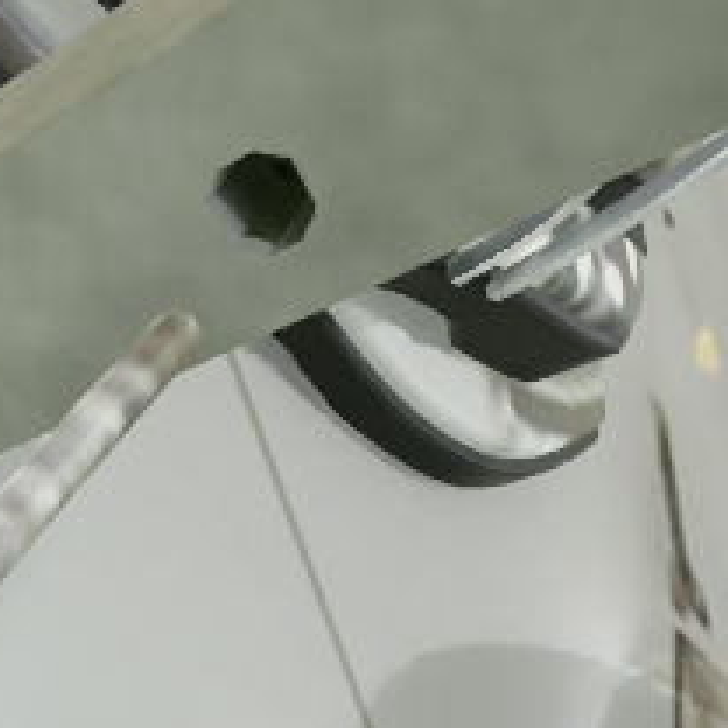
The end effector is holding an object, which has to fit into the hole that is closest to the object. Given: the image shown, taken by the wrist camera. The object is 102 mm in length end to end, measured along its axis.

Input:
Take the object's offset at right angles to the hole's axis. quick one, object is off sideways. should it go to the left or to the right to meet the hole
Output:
to the right
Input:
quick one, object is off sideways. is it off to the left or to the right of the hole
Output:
to the left
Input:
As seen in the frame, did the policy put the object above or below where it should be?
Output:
Below
